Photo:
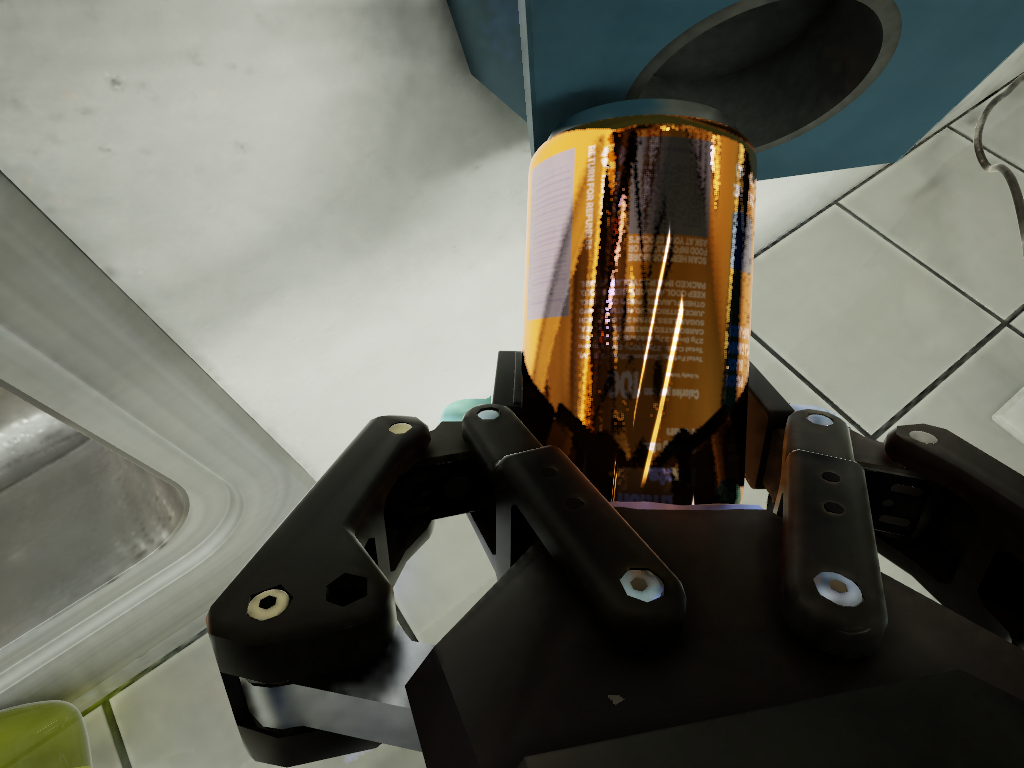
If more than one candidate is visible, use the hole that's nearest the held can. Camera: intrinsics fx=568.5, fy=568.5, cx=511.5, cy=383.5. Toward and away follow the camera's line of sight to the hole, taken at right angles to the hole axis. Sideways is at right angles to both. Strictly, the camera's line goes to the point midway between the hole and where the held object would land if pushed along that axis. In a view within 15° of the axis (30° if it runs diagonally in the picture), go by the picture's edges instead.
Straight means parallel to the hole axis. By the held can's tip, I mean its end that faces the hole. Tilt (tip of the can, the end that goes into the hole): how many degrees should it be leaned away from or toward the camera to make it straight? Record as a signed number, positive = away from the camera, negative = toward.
7°
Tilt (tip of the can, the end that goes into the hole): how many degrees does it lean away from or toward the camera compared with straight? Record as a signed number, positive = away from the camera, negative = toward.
-7°
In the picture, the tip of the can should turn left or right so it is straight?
left
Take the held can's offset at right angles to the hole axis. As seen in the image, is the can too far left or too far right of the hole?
Too far left
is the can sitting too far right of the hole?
no
